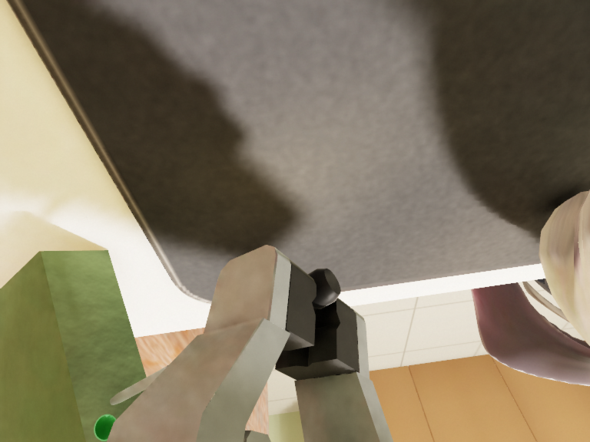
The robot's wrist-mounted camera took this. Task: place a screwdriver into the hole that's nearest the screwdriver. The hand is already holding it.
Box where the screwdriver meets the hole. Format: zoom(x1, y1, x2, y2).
zoom(50, 322, 170, 442)
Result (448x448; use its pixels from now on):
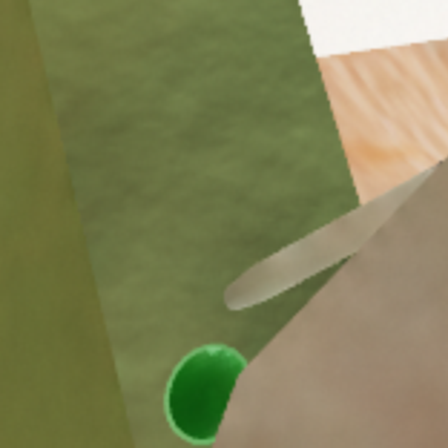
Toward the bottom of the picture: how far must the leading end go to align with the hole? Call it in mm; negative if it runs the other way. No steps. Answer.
6
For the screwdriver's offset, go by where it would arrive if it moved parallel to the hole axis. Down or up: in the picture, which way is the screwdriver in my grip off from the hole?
up
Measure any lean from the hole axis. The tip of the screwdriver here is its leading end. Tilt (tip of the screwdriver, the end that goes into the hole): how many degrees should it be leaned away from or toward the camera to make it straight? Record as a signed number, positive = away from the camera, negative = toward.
2°
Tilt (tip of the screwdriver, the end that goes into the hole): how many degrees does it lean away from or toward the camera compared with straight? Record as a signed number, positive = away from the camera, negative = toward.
-2°
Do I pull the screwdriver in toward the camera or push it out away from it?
Pull it in toward the camera, 2 mm.
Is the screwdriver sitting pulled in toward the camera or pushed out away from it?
Pushed out away from the camera, 2 mm.
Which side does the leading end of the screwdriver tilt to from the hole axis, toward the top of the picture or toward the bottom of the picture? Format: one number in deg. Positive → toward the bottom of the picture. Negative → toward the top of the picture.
0
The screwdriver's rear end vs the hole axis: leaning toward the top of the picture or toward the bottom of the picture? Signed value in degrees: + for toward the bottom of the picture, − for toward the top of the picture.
0
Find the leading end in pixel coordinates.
(225, 301)
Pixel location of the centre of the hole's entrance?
(209, 393)
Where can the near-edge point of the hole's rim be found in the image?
(170, 414)
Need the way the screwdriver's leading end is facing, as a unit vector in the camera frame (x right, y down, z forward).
[-0.79, 0.51, 0.34]
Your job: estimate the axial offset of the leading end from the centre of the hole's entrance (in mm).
3 mm
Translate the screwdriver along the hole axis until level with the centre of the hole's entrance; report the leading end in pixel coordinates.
(204, 313)
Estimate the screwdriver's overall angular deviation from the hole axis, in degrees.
2 deg
